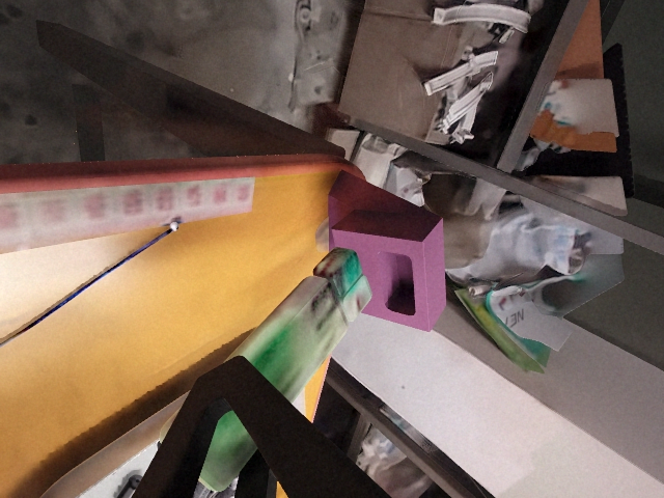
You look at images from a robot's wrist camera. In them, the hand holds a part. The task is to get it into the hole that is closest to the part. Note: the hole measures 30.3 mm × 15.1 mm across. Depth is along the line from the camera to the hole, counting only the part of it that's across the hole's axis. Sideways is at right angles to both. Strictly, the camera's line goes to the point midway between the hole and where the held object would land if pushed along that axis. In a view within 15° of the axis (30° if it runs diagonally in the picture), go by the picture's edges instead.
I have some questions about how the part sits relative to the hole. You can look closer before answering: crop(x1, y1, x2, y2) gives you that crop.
crop(110, 128, 480, 498)
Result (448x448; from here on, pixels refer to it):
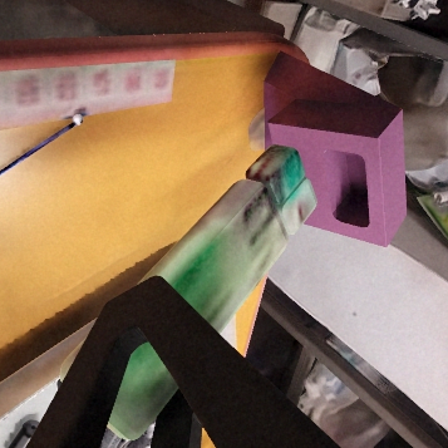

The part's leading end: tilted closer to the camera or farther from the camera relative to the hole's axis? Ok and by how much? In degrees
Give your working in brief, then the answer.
Leading end at (298, 172)
50 mm back along its center line: (196, 292)
If it were straight, that would be at (195, 276)
The difference has a component of 14.4 px farther from the camera
At about 1.67 px/mm, that's 14.4 / 1.67 = 8.6 mm
Its back end leans asin(8.6 / 50) = 10° that way, so its leading end points closer to the camera
=> 10° closer

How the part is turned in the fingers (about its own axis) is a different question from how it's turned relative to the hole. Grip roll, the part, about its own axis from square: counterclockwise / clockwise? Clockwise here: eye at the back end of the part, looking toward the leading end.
Clockwise

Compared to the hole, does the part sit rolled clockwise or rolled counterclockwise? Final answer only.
Counterclockwise

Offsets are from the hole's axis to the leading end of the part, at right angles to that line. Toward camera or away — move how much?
1.5 mm away from the camera.

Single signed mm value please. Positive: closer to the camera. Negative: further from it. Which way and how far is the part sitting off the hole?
1.5

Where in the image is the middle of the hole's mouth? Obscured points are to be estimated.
(347, 189)

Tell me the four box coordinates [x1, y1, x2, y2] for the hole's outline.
[322, 148, 371, 230]

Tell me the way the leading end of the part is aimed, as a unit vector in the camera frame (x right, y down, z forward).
[0.58, -0.61, 0.54]

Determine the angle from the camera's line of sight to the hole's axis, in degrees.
45

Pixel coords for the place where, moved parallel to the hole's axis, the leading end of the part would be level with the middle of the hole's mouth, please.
(314, 156)

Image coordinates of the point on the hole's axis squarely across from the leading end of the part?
(332, 207)
